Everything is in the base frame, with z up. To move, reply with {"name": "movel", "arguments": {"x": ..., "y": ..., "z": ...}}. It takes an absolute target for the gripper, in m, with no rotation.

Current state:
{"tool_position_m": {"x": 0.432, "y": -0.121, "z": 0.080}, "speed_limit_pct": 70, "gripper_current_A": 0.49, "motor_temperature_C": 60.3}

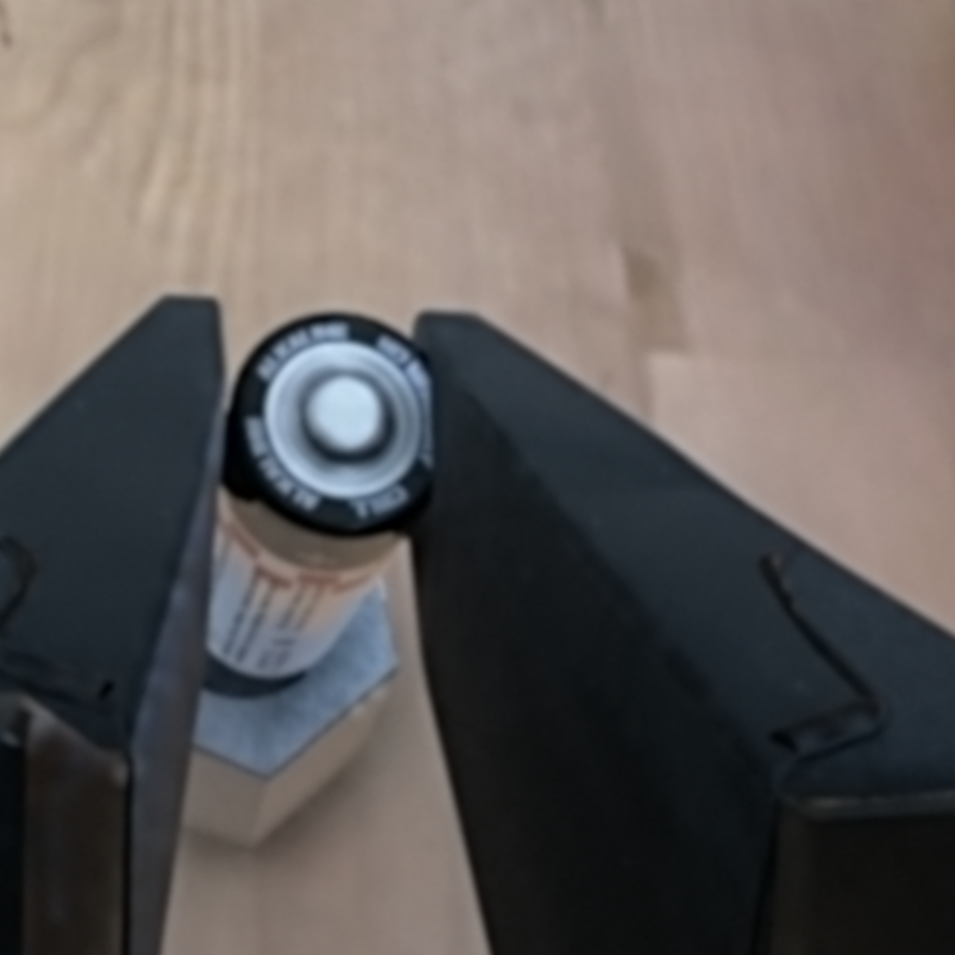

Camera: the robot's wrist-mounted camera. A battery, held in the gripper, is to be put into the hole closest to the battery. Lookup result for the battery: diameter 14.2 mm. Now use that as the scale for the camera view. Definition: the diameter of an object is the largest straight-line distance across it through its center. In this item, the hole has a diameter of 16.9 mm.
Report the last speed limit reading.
70%
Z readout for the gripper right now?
0.080
